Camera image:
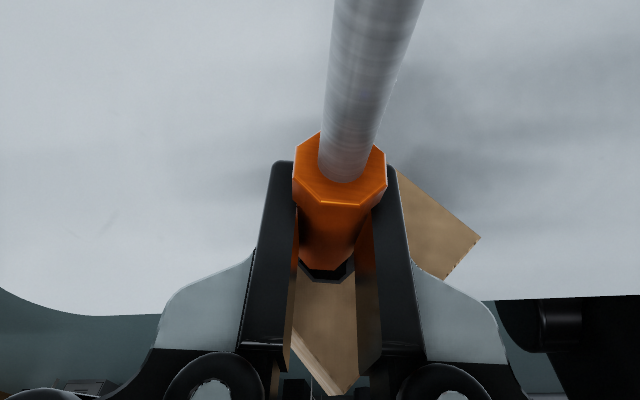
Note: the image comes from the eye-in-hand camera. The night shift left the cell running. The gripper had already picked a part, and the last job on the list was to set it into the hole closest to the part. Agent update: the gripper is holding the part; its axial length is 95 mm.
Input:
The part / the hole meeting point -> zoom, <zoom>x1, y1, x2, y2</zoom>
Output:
<zoom>100, 40, 440, 380</zoom>
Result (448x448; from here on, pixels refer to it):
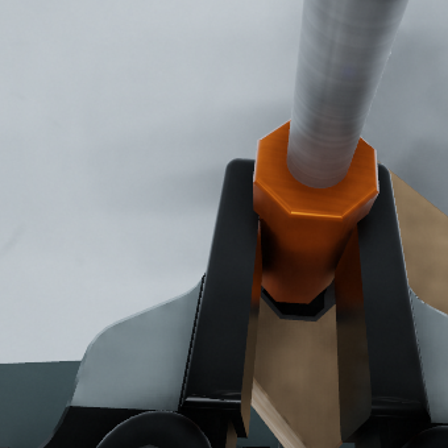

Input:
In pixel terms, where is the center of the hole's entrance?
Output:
[299, 280]

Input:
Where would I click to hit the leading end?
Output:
[293, 267]

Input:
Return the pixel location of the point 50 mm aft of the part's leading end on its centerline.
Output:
[330, 106]

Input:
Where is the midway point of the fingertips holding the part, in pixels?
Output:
[303, 197]

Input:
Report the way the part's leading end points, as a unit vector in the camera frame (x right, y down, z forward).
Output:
[-0.07, 0.46, 0.88]

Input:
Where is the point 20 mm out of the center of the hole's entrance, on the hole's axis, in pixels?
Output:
[310, 239]

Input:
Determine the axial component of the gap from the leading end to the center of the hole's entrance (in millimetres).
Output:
9.9 mm

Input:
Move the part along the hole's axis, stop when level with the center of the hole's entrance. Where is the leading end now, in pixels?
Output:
[289, 285]

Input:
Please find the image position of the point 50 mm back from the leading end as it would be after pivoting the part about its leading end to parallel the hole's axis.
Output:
[336, 74]

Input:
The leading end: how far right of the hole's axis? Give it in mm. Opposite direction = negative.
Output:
-2.0

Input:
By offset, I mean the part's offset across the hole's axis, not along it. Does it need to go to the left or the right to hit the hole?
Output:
right

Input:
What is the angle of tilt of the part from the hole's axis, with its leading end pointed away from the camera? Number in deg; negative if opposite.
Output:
6

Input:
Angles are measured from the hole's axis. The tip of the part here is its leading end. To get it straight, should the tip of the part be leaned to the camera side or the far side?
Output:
Lean it 6° to the camera side.
